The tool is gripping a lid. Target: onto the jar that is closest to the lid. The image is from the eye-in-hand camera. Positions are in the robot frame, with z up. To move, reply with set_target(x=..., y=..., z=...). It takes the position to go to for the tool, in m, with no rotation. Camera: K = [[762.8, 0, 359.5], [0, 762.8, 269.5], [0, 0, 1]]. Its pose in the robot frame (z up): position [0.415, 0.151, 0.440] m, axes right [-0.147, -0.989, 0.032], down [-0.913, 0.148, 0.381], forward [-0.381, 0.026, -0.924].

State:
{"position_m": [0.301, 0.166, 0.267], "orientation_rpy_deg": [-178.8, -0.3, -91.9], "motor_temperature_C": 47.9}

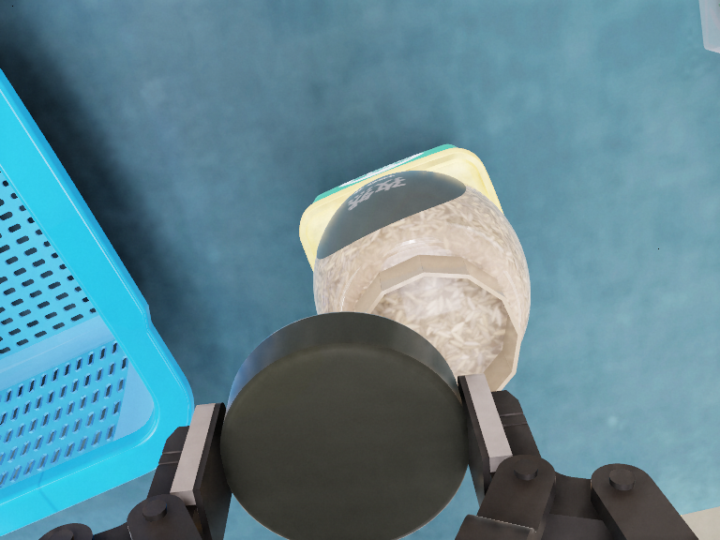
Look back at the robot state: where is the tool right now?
[0.301, 0.166, 0.267]
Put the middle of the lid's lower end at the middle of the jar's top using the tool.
set_target(x=0.291, y=0.136, z=0.223)
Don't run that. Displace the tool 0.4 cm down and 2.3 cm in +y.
set_target(x=0.301, y=0.189, z=0.263)
